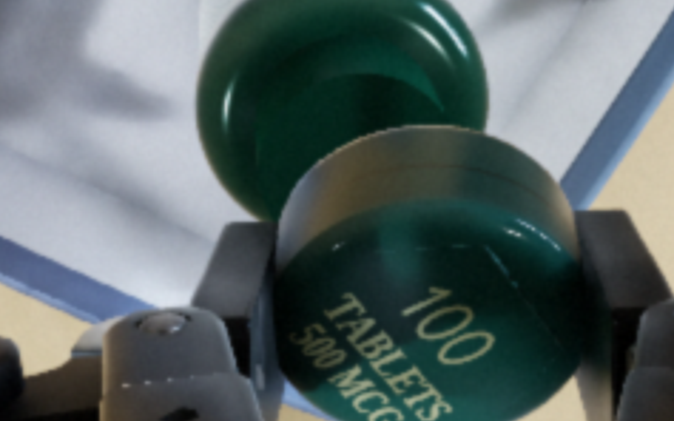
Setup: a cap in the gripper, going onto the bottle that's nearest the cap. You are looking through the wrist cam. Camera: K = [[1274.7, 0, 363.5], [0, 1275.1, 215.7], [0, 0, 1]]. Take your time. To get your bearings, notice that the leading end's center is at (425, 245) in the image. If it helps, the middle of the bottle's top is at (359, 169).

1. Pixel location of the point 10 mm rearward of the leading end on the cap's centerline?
(428, 296)

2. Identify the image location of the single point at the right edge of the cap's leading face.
(574, 218)

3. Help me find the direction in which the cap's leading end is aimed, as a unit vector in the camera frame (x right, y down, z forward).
[0.01, -0.62, 0.78]

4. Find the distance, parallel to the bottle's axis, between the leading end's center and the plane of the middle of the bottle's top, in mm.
28.9 mm

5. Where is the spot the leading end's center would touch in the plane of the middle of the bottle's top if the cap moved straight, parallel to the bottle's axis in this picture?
(397, 161)

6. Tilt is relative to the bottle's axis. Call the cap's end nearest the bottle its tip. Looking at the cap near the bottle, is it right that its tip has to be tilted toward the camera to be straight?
No

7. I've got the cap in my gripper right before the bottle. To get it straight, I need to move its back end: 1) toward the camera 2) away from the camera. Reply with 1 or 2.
1
